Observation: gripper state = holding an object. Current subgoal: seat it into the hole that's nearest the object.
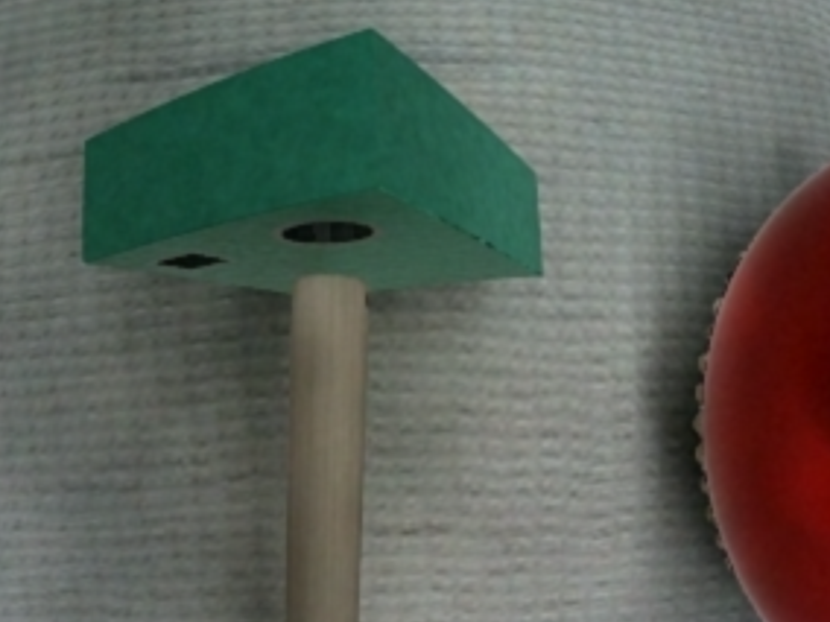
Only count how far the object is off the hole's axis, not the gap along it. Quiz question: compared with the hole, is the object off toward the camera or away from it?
Toward it
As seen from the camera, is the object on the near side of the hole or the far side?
near
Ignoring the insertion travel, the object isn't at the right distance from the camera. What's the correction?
Move it farther from the camera.
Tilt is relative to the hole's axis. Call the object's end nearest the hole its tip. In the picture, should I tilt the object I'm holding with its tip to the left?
Yes
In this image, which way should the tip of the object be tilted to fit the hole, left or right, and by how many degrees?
Left, 3 degrees
